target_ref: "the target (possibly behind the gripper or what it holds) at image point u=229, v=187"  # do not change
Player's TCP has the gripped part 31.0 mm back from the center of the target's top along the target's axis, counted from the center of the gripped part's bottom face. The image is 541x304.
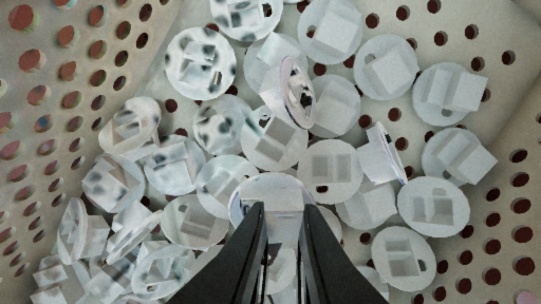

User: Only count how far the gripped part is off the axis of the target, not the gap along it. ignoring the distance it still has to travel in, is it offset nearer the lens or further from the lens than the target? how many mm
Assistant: nearer the lens, 4 mm
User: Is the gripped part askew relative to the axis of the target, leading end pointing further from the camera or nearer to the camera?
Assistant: nearer
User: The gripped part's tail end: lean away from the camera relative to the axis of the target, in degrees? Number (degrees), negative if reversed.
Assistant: 16
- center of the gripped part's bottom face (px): (271, 207)
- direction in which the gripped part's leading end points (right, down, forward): [-0.01, -0.42, 0.91]
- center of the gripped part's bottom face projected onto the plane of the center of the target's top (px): (269, 186)
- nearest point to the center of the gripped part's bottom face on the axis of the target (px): (219, 208)
